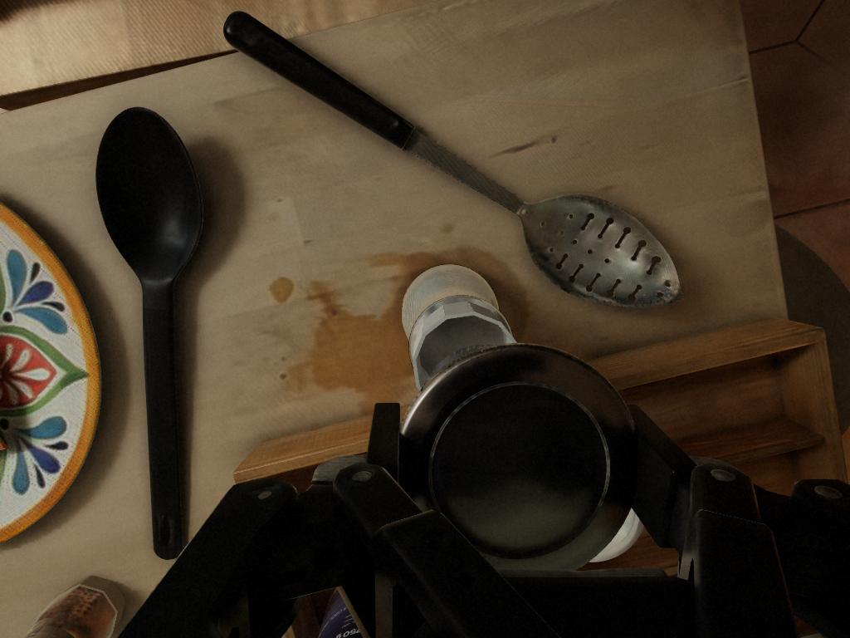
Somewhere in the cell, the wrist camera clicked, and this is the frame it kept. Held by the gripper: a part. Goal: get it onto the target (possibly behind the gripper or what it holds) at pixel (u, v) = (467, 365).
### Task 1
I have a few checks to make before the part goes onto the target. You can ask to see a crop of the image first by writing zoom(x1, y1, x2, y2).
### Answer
zoom(340, 300, 620, 580)
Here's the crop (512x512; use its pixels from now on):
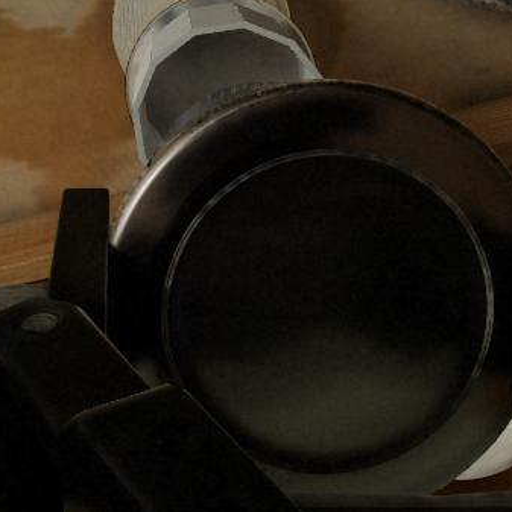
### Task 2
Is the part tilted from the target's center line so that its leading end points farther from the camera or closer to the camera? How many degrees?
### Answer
2° farther
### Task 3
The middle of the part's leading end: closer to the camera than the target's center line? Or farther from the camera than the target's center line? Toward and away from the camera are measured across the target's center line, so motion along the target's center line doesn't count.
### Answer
Farther
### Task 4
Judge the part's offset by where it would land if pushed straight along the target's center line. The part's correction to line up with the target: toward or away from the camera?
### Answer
Toward
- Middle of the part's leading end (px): (262, 199)
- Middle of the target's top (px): (232, 120)
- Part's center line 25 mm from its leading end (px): (283, 236)
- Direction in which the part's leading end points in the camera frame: [-0.04, -0.10, 0.99]
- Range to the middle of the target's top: 21.3 cm
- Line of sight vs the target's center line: 14°
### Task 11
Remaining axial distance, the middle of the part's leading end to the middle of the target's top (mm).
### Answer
Can't tell exactly from nearly end-on: roughly 0 to 18 mm. A side view would settle it.
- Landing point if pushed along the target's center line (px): (257, 184)
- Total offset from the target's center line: 15 mm
